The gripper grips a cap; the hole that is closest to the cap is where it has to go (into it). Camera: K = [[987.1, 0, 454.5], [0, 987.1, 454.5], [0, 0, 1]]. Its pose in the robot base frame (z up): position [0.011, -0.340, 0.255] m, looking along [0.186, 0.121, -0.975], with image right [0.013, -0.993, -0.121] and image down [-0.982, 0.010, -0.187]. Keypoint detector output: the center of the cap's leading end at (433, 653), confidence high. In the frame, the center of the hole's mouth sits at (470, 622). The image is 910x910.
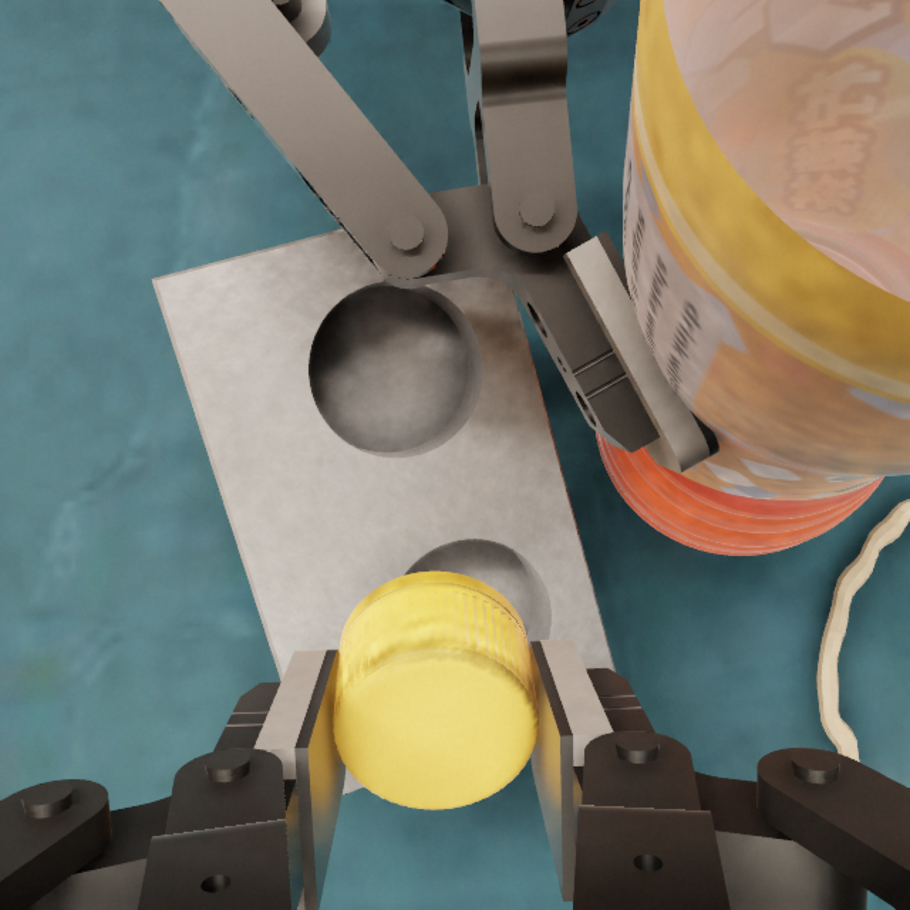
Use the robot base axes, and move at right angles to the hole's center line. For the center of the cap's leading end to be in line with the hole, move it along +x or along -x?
-x
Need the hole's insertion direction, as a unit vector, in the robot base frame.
[0.27, 0.33, -0.90]
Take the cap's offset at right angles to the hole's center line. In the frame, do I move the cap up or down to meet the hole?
down
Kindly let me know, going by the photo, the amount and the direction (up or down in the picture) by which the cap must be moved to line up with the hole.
Down, 4 mm
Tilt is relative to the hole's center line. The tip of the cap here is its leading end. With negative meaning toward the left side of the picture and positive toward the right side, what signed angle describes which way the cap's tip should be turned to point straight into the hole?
-9.8°
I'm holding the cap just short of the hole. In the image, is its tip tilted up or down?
Up
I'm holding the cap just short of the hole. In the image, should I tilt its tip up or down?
Down
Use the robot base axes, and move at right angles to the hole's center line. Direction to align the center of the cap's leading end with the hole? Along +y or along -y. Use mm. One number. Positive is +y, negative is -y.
-13
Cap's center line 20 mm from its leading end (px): (436, 734)
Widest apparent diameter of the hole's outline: 171 px
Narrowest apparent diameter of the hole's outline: 160 px
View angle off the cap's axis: 34.8 degrees
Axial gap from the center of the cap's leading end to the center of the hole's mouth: 31 mm
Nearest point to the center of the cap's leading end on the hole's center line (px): (513, 669)
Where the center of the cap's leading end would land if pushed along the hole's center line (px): (402, 607)
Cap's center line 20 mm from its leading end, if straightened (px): (461, 692)
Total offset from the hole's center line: 14 mm
